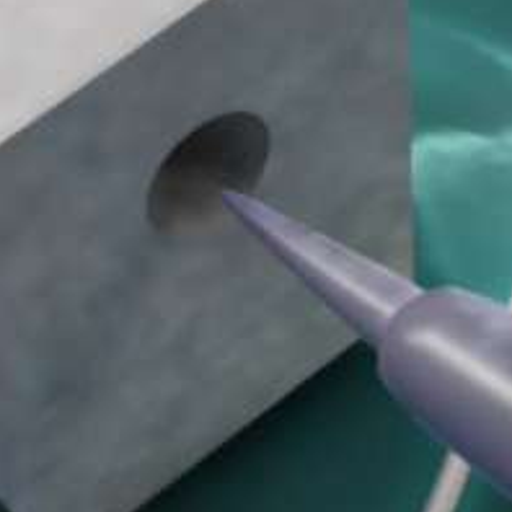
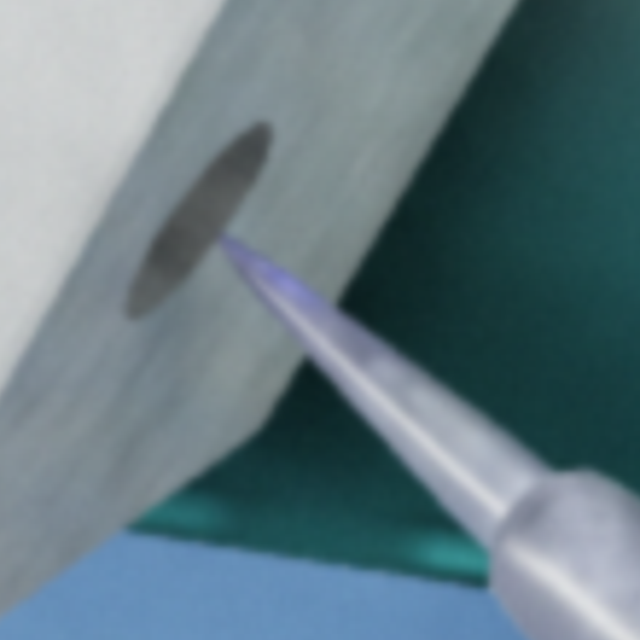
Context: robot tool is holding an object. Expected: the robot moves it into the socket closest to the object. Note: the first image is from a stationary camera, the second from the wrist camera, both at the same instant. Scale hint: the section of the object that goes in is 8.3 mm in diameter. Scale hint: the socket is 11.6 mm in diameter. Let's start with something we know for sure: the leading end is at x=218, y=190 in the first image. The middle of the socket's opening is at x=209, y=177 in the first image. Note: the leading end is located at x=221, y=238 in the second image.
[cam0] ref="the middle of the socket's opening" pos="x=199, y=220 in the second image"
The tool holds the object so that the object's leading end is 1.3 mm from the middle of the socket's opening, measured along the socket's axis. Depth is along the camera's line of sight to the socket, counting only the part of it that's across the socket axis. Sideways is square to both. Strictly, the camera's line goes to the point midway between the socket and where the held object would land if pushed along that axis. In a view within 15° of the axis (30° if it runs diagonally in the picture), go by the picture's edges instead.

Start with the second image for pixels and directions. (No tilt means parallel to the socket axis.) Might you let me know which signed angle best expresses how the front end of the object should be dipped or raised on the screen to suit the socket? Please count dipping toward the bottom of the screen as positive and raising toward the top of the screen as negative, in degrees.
+5°
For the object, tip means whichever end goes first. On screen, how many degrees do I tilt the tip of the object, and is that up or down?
5°, down
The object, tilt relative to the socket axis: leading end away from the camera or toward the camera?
away
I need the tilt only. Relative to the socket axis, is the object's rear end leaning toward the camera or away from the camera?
toward
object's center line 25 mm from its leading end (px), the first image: x=461, y=365
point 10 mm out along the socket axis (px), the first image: x=294, y=258
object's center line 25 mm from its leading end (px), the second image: x=591, y=574
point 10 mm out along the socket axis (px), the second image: x=364, y=340
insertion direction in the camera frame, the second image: [-0.81, -0.54, 0.23]
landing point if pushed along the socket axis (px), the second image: x=199, y=222
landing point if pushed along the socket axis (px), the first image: x=208, y=180
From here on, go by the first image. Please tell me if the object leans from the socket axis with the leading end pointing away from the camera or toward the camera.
away
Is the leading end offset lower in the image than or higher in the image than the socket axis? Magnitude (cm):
0.0 cm
